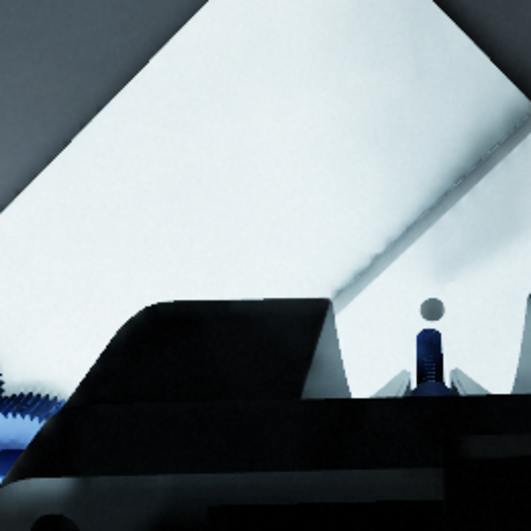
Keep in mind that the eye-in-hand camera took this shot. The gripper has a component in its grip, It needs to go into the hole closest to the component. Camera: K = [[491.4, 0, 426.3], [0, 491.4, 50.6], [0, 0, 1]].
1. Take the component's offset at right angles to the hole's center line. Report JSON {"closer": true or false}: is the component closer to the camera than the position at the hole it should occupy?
{"closer": true}
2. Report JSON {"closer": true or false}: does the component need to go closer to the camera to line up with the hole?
{"closer": false}
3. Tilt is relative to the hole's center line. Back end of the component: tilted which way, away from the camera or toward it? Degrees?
Away from the camera, 9°
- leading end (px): (428, 337)
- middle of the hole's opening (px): (432, 309)
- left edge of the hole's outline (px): (419, 310)
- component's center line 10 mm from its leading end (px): (429, 365)
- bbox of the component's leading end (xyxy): [415, 326, 441, 347]
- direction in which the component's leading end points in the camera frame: [-0.02, -0.28, 0.96]
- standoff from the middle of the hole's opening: 18.8 mm
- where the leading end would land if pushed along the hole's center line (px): (427, 300)
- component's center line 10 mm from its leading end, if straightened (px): (429, 360)
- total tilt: 9 degrees
